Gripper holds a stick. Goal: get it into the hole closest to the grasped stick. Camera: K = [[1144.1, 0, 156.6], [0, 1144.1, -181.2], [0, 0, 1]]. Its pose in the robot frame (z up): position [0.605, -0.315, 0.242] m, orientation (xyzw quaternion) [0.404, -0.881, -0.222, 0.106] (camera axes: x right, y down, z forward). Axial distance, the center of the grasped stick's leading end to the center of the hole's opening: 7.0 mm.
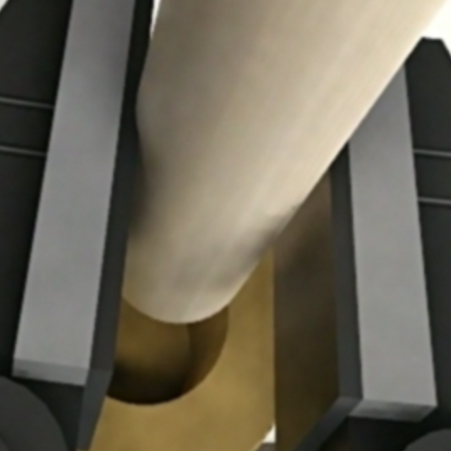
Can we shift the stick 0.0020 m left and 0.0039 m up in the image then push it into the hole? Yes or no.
No. That move goes the wrong way. Swing the stick's back end 6° right and 2° up in the image, pivoting on its leading end. Shift the stick 0.0020 m left and 0.0039 m down in the image. Then slide it straight in.
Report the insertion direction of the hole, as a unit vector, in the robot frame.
[-0.54, 0.75, -0.39]
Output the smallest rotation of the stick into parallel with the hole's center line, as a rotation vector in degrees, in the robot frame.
[4, 0, -5]
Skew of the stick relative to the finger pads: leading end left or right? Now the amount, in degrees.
0°
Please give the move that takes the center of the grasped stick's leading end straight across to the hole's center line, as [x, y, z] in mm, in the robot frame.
[0.4, 2.2, 3.7]
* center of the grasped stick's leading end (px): (175, 249)
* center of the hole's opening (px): (141, 305)
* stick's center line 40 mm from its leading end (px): (243, 98)
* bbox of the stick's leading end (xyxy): [102, 176, 246, 326]
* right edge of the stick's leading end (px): (246, 252)
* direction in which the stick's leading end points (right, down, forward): [-0.12, 0.58, 0.80]
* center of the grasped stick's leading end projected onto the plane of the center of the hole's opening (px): (160, 269)
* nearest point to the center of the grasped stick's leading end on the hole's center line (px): (156, 286)
